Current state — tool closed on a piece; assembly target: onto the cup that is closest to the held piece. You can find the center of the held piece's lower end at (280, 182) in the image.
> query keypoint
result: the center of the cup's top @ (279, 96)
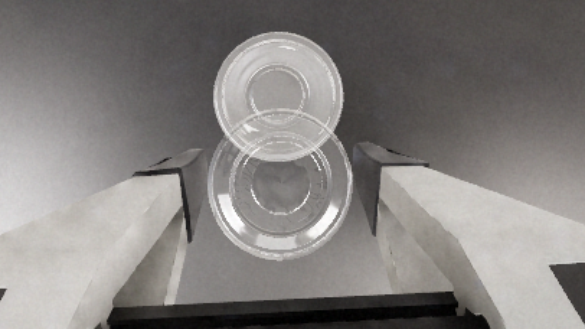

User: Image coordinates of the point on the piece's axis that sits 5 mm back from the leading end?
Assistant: (280, 182)
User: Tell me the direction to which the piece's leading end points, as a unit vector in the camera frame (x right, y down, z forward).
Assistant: [-0.06, 0.18, 0.98]
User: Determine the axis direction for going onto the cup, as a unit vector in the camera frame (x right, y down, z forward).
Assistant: [-0.08, 0.04, 1.00]
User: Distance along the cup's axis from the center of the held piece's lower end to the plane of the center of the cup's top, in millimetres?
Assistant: Can't tell exactly from nearly end-on: roughly 0 to 16 mm. A side view would help.
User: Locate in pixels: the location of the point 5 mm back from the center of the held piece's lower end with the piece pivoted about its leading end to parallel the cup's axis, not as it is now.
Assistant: (281, 185)
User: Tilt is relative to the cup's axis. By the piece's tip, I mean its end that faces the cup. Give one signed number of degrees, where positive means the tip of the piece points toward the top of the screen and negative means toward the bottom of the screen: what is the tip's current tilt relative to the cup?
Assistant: -8
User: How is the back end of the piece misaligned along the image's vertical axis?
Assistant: Tilted up
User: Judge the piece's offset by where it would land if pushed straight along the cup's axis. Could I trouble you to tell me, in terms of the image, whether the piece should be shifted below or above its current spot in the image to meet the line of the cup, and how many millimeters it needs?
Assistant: Above, 28 mm
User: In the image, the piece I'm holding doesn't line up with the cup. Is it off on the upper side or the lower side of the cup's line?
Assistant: lower
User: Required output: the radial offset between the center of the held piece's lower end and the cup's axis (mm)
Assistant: 28 mm
